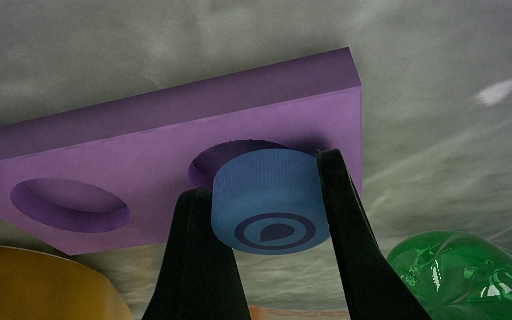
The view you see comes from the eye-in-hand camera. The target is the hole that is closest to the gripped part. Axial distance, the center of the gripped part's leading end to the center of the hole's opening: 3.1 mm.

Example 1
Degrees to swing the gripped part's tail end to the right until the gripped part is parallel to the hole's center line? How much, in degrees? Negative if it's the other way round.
0.6

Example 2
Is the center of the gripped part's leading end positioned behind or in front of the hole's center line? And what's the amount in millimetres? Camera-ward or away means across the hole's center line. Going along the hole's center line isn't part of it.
0 mm

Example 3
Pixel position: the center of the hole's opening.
(248, 179)

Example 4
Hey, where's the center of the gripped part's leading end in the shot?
(272, 187)

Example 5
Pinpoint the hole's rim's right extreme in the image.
(309, 177)

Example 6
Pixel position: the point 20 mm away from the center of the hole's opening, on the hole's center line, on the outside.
(249, 245)

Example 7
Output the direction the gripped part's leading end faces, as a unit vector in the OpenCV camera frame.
[-0.01, -0.78, 0.63]

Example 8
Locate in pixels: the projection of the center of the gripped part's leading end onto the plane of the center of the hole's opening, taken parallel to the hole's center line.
(271, 178)

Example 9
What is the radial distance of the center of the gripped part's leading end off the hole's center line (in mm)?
7
